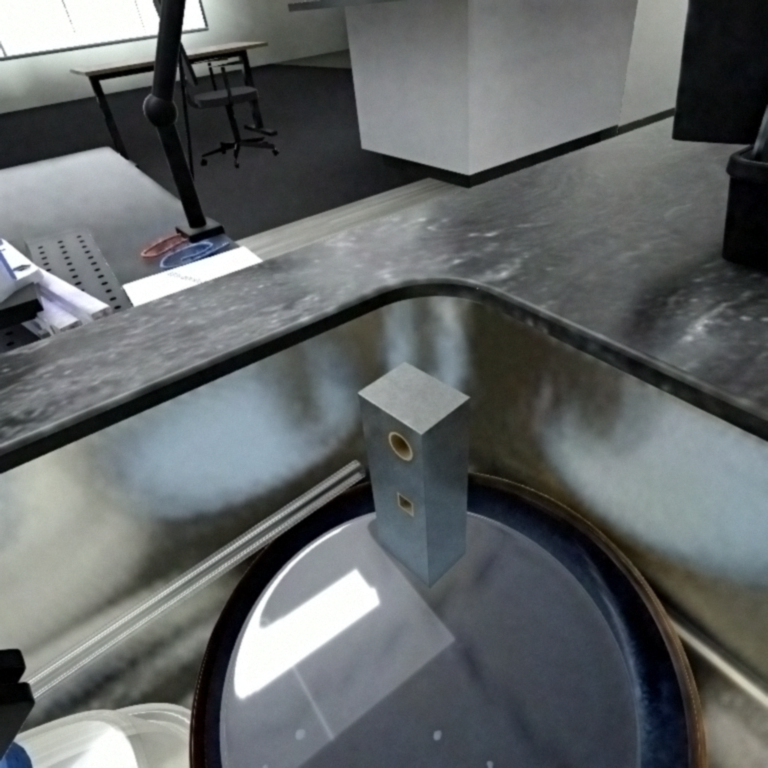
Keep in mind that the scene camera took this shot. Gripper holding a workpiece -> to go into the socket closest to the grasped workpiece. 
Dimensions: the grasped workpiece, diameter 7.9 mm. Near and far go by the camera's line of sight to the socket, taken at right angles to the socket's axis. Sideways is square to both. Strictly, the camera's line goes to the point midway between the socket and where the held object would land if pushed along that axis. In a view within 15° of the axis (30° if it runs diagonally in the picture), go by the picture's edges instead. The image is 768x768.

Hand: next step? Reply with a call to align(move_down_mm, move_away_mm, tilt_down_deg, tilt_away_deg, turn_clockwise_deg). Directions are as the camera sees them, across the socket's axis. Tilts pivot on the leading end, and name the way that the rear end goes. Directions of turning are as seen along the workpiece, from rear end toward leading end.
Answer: align(2.9, -6.7, 2, 3, 0)
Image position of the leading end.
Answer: [359, 468]
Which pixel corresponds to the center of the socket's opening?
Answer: [400, 446]
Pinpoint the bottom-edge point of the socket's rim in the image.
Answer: [408, 457]
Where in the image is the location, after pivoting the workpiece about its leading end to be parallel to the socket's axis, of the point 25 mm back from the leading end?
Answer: [312, 503]
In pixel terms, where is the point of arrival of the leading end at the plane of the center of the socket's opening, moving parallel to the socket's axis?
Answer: [390, 445]
